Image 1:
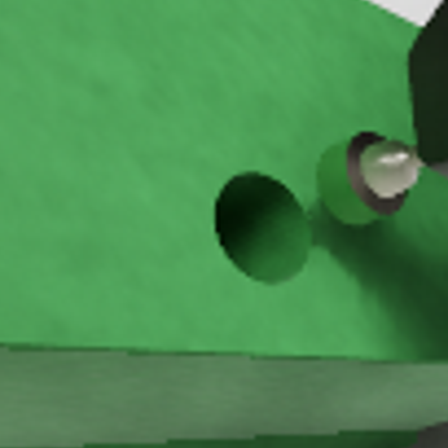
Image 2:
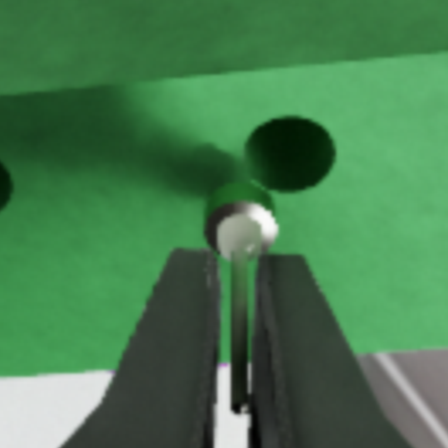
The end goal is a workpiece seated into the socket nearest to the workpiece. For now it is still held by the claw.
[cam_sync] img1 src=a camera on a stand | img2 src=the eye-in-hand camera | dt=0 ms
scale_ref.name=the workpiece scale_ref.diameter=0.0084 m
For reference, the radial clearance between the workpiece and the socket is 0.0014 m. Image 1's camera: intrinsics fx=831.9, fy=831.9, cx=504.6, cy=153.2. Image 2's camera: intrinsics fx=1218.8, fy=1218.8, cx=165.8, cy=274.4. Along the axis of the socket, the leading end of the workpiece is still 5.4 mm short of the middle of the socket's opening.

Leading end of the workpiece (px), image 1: (349, 184)
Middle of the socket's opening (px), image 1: (264, 227)
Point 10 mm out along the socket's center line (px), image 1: (336, 191)
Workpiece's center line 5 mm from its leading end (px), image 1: (385, 169)
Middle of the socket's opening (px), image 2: (288, 155)
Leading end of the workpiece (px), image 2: (240, 211)
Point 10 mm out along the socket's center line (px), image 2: (292, 206)
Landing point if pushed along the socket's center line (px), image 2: (239, 184)
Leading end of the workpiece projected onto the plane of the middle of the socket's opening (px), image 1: (312, 202)

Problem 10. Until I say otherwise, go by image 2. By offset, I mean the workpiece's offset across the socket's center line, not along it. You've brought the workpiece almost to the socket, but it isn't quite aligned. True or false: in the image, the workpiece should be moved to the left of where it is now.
False

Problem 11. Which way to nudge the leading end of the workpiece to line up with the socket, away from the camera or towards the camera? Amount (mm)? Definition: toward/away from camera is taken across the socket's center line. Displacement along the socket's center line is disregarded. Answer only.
Towards, 4.0 mm

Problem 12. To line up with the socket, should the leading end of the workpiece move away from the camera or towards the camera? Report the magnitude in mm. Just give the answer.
Towards, 4.0 mm

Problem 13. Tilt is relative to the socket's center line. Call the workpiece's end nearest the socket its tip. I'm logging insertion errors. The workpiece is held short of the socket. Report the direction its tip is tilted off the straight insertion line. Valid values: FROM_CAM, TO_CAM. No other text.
FROM_CAM

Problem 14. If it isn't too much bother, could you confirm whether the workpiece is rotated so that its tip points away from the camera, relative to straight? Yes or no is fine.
Yes
